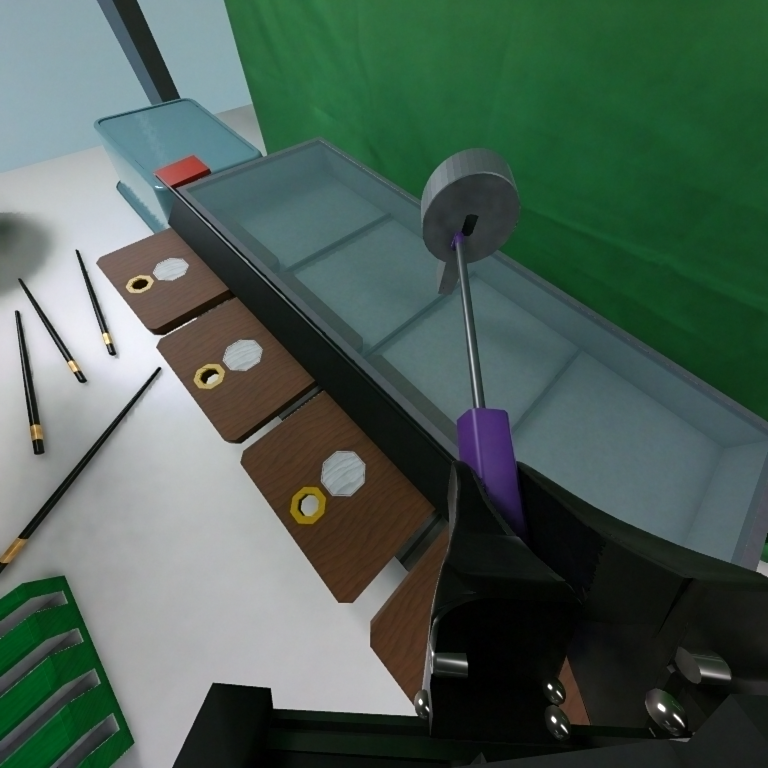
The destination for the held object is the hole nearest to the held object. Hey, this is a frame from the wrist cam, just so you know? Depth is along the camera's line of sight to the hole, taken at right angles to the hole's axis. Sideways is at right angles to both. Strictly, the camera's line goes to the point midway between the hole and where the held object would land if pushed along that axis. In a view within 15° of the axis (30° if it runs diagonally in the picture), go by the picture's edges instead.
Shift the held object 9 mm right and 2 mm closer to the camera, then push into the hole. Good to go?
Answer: Not yet. Twist the held object 3 degrees counterclockwise, as seen from its back end. Then make that move, and guide it straight in.
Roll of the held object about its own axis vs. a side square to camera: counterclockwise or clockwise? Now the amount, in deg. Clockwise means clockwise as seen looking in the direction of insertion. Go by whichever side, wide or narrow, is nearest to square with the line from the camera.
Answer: 26 degrees clockwise
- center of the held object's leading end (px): (456, 239)
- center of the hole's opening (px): (469, 225)
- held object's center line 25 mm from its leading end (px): (459, 265)
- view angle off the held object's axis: 37 degrees
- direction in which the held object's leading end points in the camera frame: [0.04, -0.90, 0.44]
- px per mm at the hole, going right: 1.6
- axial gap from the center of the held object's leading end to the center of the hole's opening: 6 mm
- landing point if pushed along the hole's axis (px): (455, 233)
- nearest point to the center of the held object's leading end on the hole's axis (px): (470, 231)
